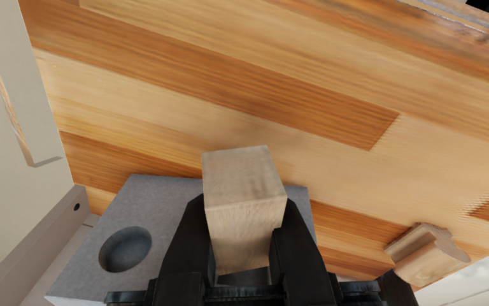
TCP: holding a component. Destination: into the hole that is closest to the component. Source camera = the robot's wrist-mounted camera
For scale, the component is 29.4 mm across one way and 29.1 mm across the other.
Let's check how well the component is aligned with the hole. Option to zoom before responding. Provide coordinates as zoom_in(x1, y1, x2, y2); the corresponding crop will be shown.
zoom_in(100, 66, 340, 306)
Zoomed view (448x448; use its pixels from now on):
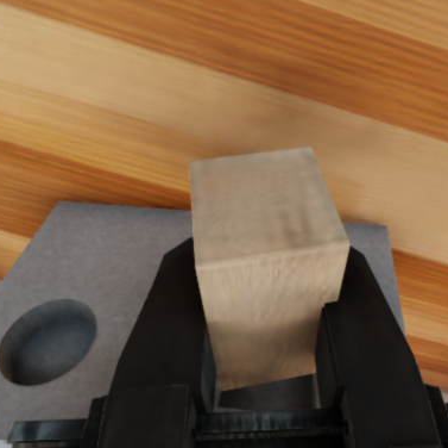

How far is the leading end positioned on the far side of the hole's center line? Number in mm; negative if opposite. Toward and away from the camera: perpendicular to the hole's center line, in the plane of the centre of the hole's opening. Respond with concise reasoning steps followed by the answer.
Leading end at (263, 332), hole at (268, 360)
Gap along the axis ≈ 12.5 mm
Pushed straight in, it lands at (262, 353)
Its miss has a component of 6.3 px away from the camera
Scale that way ≈ 3.04 px/mm
Offset = 6.3 / 3.04 = 2.1 mm
Final answer: 2.1

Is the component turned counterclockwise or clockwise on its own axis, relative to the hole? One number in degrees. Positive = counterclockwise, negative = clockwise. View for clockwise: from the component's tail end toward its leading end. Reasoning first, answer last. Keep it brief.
Across its leading end, its midline runs from (215, 341) to (309, 324)
Matched to the hole, that would run from (216, 328) to (310, 337)
So it's rolled about 16° counterclockwise
Final answer: 16

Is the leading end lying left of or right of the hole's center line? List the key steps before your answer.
Leading end at (263, 332), hole at (268, 360)
Gap along the axis ≈ 12.5 mm
Pushed straight in, it lands at (262, 353)
Its miss has a component of 5.5 px left
Scale that way ≈ 3.1 px/mm
Offset = 5.5 / 3.1 = 1.8 mm
Final answer: Left

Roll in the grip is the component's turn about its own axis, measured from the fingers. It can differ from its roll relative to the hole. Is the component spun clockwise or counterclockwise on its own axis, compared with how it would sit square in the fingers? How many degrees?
Counterclockwise, 8°

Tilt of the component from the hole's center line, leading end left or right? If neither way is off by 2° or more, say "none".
none

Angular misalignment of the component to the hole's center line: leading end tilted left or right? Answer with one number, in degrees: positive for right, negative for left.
0

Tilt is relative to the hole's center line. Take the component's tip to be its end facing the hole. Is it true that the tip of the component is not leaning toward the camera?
Yes

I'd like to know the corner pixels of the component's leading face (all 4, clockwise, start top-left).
(211, 297), (298, 282), (321, 373), (220, 393)

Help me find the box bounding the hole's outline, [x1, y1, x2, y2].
[211, 312, 316, 417]

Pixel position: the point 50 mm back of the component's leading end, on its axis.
(262, 230)

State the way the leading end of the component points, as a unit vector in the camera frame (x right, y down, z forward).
[-0.01, 0.73, 0.68]

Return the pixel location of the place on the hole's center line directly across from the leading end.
(268, 339)

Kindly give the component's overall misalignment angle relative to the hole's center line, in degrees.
5°

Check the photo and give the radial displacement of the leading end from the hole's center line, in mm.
2.7 mm
